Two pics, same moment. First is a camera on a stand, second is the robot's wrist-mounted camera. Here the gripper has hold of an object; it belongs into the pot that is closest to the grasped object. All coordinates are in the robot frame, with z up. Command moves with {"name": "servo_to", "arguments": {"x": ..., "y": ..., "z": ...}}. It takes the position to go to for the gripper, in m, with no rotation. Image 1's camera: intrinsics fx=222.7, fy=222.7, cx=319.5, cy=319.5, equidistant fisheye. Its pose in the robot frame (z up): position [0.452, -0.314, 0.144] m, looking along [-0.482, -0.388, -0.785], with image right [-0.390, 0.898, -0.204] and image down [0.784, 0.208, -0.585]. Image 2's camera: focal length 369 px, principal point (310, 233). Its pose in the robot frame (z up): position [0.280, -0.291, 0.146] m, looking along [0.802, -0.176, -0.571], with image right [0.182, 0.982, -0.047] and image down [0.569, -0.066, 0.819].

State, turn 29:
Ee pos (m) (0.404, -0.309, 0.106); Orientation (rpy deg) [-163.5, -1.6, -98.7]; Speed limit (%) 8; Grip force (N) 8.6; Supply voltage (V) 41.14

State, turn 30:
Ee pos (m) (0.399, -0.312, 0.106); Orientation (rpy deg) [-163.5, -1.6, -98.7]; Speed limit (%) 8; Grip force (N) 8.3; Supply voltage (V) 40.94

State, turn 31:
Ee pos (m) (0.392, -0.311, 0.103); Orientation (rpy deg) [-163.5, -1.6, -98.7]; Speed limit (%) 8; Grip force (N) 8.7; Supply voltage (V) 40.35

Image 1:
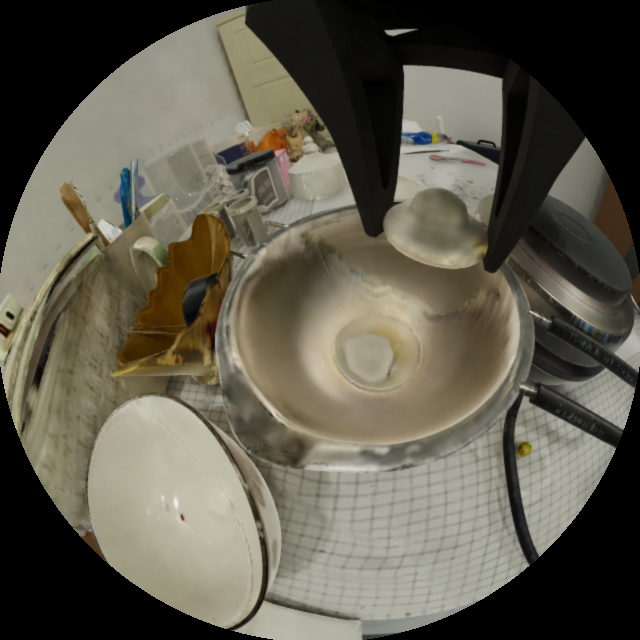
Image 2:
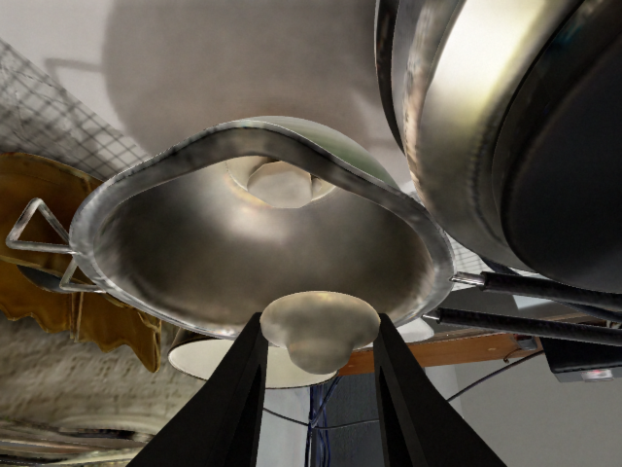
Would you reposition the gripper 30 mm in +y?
{"name": "servo_to", "arguments": {"x": 0.392, "y": -0.281, "z": 0.103}}
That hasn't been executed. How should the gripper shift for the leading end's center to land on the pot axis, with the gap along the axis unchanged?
{"name": "servo_to", "arguments": {"x": 0.401, "y": -0.331, "z": 0.103}}
